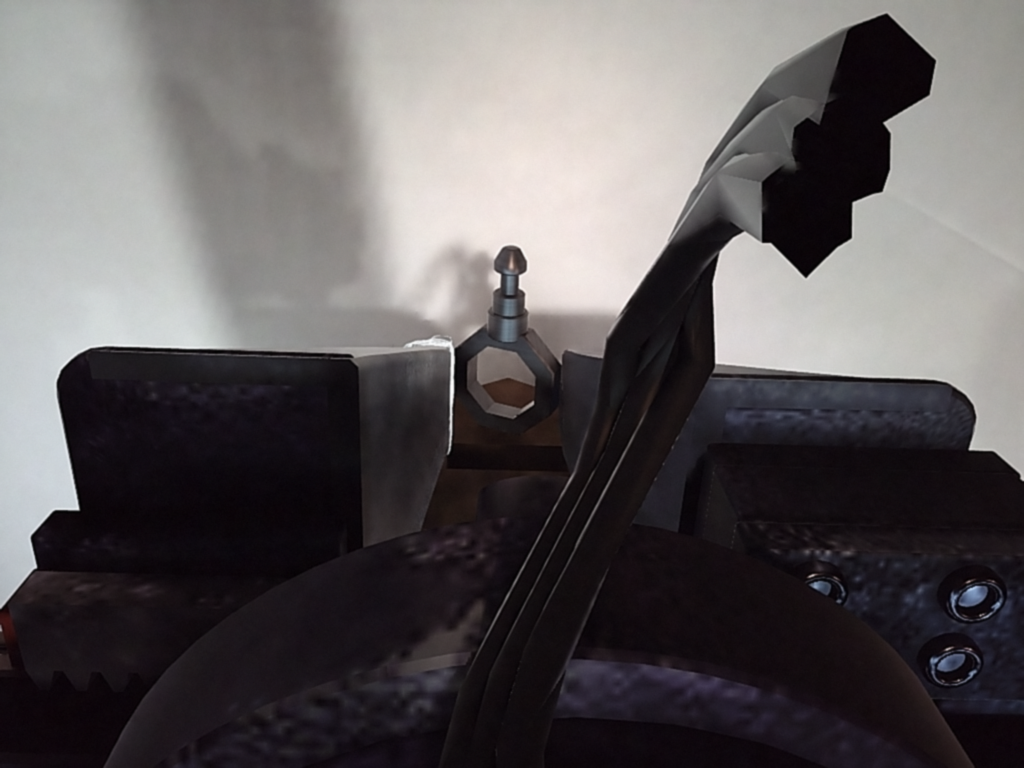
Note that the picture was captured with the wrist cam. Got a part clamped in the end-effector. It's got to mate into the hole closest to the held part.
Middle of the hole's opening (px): (509, 457)
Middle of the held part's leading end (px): (503, 426)
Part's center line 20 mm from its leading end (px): (507, 332)
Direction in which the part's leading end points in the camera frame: [-0.05, 0.89, 0.45]
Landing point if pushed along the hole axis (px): (502, 434)

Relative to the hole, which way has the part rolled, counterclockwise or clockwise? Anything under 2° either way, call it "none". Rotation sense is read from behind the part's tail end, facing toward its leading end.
Clockwise

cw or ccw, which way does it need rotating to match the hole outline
ccw

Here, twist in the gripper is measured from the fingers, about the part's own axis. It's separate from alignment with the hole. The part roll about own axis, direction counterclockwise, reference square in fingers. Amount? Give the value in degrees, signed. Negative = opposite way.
-25

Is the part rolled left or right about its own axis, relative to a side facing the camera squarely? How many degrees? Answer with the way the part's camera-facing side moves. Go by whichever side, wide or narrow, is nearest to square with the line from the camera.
22° left

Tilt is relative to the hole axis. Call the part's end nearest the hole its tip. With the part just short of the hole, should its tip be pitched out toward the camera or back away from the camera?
Back away from the camera

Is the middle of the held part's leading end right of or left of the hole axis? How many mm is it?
1.5 mm left

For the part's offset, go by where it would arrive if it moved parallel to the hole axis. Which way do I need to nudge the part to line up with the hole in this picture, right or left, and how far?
Right, 1.5 mm

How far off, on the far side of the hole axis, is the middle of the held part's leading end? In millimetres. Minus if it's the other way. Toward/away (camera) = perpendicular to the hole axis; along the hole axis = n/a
+7.2
